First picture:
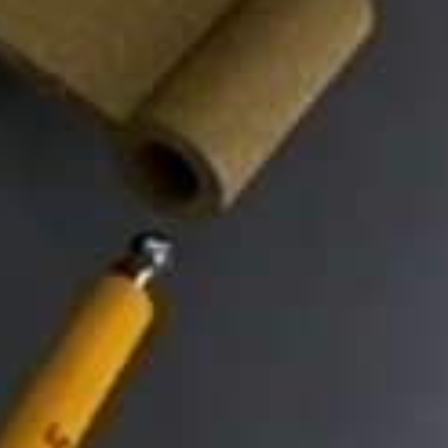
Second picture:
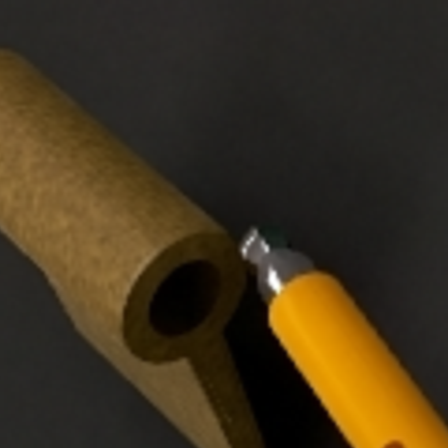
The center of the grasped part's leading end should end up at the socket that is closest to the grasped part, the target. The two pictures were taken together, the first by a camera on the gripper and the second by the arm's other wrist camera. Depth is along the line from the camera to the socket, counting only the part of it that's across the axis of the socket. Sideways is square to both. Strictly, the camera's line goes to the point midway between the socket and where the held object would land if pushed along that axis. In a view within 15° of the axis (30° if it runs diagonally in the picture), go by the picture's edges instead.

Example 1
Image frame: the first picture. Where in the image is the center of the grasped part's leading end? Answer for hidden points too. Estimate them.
(156, 242)
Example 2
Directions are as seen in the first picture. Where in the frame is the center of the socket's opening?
(165, 172)
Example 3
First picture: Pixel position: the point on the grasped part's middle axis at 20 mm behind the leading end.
(91, 348)
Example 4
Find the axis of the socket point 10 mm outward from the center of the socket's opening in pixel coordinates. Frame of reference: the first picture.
(119, 226)
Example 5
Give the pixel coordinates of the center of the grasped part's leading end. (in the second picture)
(258, 239)
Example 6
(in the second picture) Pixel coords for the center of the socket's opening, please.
(185, 298)
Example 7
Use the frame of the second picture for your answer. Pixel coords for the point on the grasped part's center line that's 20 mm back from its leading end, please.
(344, 359)
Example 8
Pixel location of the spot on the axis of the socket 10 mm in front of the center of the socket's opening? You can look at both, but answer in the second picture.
(245, 353)
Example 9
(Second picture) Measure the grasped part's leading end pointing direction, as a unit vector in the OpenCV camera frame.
[-0.42, -0.61, 0.67]
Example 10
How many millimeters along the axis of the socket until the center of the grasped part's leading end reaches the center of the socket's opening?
3.0 mm
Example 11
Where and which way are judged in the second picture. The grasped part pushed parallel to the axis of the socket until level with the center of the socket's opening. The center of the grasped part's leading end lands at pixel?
(240, 224)
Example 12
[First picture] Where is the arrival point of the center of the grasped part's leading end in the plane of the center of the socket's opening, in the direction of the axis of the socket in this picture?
(169, 226)
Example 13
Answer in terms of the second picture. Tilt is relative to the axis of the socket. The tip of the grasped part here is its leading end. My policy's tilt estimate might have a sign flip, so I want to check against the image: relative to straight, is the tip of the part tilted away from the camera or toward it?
The tip is tilted away from the camera.
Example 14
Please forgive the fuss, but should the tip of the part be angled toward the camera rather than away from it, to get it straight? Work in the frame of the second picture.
Yes
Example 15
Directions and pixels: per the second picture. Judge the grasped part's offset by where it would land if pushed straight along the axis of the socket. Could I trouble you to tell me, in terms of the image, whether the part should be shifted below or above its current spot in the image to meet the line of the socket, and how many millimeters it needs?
Below, 9.0 mm
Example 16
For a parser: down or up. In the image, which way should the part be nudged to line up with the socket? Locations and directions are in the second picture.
down
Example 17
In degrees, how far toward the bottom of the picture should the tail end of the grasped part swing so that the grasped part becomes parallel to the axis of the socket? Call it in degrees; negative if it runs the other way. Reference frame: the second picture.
-9.5
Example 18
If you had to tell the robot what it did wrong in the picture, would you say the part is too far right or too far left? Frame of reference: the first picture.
I'd say it's too far right.
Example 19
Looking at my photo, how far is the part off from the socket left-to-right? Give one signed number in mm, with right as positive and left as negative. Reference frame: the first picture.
+4.4 mm
